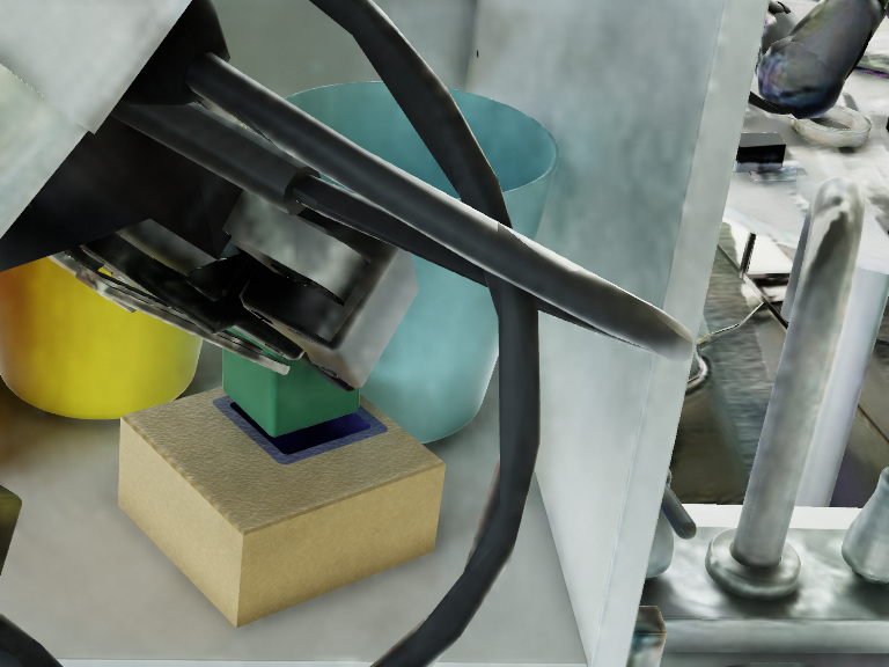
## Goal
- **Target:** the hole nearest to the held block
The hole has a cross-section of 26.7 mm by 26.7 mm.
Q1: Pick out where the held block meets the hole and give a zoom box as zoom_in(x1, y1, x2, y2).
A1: zoom_in(80, 260, 410, 590)
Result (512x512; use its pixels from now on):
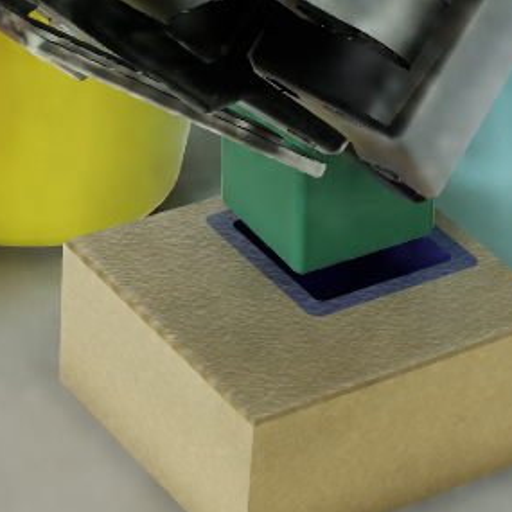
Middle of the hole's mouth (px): x=341, y=240
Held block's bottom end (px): x=327, y=218
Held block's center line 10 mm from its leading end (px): x=328, y=166
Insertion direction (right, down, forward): [-0.11, 0.86, 0.49]
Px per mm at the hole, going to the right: 6.1
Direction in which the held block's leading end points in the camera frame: [-0.07, 0.86, 0.50]
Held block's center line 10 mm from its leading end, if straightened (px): x=331, y=166
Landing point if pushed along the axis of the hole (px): x=325, y=234
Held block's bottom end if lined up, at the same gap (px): x=343, y=224

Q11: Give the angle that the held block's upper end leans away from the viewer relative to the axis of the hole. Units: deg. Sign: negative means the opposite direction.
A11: 0

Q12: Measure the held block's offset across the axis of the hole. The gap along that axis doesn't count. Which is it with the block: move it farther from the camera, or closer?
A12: Move it closer to the camera, 2 mm.

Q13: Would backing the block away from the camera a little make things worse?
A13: Yes

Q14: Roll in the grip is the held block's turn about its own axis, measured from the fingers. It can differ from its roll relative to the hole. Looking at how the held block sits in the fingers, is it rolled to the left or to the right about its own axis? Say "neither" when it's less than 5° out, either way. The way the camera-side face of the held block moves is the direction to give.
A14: Left

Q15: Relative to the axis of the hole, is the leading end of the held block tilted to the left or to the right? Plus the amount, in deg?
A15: 3° right

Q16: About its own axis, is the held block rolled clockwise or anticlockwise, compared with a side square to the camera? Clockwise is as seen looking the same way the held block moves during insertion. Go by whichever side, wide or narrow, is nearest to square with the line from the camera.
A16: Anticlockwise

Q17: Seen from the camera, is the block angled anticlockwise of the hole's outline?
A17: No

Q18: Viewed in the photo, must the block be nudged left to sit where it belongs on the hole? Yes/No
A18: No

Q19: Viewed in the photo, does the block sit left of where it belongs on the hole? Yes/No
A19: Yes
